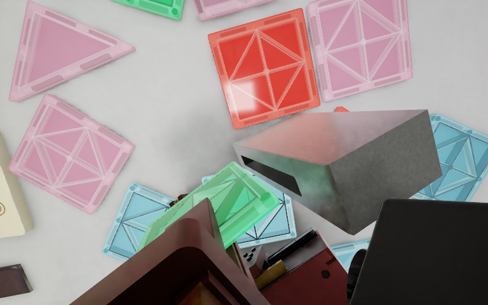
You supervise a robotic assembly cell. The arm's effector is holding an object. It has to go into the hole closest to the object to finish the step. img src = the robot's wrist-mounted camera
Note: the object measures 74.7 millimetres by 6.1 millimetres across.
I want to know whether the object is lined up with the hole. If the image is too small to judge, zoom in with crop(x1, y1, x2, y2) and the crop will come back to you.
crop(180, 80, 370, 270)
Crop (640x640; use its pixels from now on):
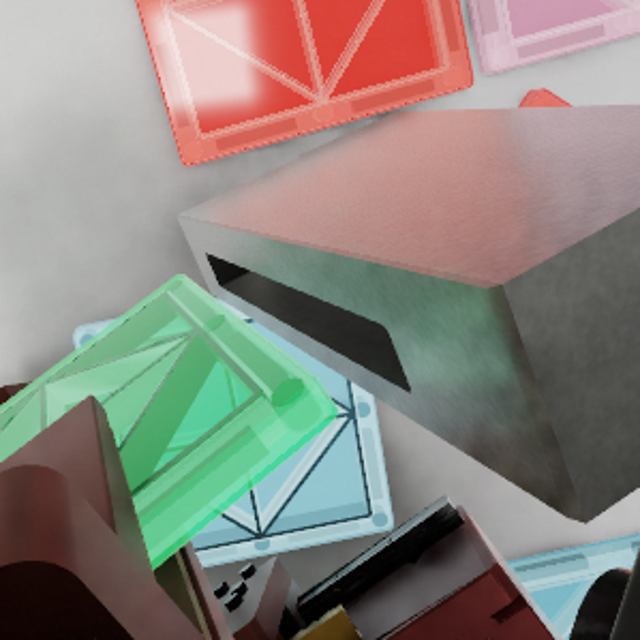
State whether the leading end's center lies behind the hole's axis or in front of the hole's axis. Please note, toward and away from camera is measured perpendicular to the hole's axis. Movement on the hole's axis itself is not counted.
behind
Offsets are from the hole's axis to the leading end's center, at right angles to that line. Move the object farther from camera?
No
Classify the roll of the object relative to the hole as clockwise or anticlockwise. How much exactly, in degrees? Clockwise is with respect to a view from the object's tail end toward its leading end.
clockwise, 2 degrees
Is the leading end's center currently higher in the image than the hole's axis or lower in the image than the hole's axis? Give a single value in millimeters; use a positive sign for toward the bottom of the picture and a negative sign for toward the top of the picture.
0
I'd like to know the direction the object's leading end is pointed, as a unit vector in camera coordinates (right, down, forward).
[0.79, -0.59, 0.14]
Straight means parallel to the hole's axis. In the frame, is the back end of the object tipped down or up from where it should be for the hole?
down
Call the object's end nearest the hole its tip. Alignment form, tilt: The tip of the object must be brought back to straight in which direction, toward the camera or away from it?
The tip must be brought back 4° away from the camera.
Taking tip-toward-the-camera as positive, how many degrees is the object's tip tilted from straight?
4 degrees
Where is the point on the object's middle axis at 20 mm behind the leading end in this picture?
x=141, y=393
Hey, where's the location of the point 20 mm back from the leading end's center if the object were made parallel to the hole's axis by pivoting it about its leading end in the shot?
x=130, y=375
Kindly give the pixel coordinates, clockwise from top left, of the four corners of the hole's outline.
x=204, y=252, x=385, y=325, x=413, y=395, x=219, y=286
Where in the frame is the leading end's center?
x=237, y=320
